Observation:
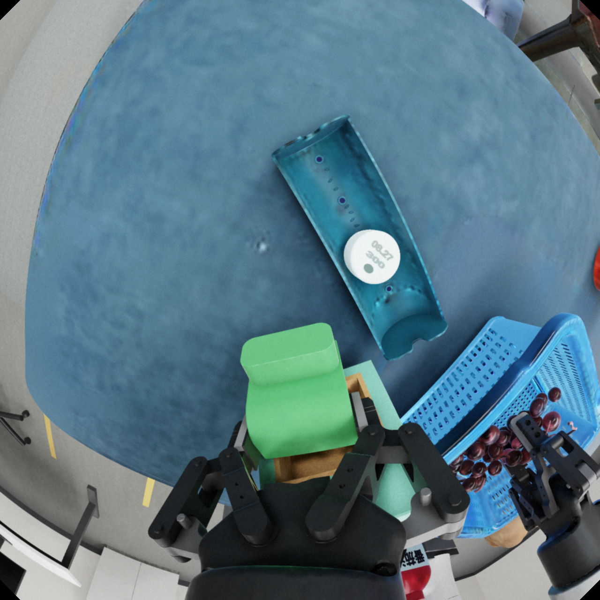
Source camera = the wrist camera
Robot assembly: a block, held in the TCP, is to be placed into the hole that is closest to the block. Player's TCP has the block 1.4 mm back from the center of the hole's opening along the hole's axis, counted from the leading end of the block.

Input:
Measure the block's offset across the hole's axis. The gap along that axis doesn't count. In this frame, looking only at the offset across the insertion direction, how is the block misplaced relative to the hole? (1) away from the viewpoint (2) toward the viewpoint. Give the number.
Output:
1
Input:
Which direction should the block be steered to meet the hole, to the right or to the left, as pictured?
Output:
It should be steered to the right.
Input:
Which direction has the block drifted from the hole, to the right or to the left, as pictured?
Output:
It has drifted to the left.
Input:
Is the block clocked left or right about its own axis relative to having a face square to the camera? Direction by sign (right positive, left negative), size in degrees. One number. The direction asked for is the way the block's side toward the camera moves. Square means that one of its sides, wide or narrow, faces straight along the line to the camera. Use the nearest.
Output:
-15
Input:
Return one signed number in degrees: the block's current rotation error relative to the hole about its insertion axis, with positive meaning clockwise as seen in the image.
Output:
6
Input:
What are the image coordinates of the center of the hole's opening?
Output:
(323, 426)
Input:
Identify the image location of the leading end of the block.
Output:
(307, 414)
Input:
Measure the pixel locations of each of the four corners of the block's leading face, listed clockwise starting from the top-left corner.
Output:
(267, 390), (344, 374), (359, 443), (264, 459)
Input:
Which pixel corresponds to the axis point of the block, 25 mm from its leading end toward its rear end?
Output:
(299, 393)
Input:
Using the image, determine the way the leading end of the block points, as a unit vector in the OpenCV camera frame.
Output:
[0.25, 0.82, 0.51]
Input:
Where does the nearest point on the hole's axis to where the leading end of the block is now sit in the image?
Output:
(323, 425)
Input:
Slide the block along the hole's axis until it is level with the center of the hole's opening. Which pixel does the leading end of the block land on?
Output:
(308, 415)
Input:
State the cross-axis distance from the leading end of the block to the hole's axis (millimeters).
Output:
16
